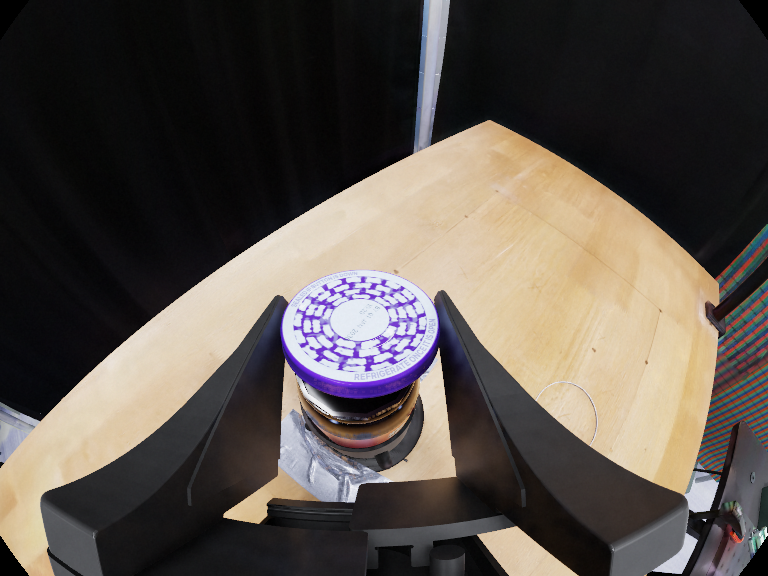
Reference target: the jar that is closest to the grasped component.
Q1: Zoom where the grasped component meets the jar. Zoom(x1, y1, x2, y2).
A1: zoom(200, 200, 470, 470)
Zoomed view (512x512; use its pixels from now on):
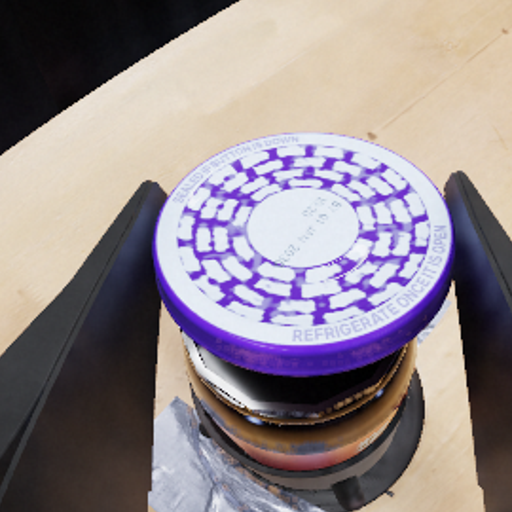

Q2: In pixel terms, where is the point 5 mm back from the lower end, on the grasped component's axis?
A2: (303, 231)

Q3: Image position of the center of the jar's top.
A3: (293, 295)

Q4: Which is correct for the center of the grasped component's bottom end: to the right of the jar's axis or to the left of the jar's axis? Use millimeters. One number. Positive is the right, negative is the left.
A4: +3.8

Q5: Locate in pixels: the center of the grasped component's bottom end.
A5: (304, 247)

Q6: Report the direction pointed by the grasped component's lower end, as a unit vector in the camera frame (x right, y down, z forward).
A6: [-0.02, 0.77, 0.64]

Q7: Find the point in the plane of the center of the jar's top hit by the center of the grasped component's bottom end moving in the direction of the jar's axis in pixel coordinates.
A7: (307, 283)

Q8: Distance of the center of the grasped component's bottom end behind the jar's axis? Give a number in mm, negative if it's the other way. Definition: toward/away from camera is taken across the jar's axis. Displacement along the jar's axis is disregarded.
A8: +3.0

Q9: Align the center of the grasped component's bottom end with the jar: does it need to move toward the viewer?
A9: yes

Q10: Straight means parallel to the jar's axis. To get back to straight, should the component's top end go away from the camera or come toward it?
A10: Toward

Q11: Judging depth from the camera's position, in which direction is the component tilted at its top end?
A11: Away from the camera's position

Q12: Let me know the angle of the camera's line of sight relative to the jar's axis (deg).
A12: 22 degrees
